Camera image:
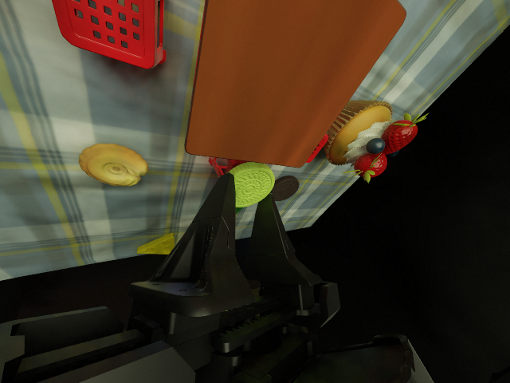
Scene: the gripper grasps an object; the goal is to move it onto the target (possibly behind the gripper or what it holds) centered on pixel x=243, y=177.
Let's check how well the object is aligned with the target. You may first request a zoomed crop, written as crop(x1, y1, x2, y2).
crop(200, 140, 300, 240)
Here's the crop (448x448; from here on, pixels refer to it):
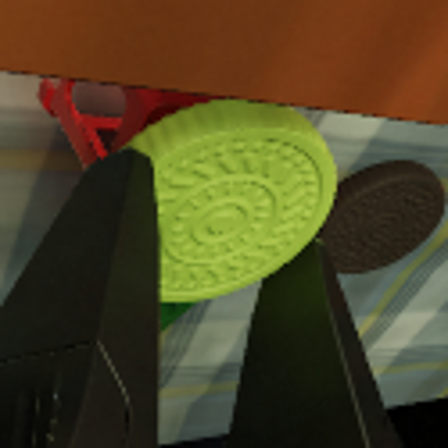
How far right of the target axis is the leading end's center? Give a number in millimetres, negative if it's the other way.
-0.2
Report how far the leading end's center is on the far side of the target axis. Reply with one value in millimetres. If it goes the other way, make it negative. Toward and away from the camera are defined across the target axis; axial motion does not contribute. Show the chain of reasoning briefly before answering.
Leading end at (208, 194), target at (197, 168)
Gap along the axis ≈ 8.4 mm
Pushed straight on, it lands at (194, 162)
Its miss has a component of 6.6 px toward the camera
Scale that way ≈ 3.68 px/mm
Offset = 6.6 / 3.68 = 1.8 mm
=> -1.8
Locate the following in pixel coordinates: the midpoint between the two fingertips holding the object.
(210, 203)
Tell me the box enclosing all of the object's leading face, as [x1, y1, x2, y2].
[84, 94, 322, 275]
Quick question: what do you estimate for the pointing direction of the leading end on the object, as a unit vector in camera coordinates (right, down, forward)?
[-0.35, -0.73, 0.59]
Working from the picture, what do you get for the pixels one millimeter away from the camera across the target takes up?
3.6
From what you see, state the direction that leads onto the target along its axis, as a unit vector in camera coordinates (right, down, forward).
[-0.34, -0.72, 0.60]
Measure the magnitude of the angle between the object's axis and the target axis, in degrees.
1°
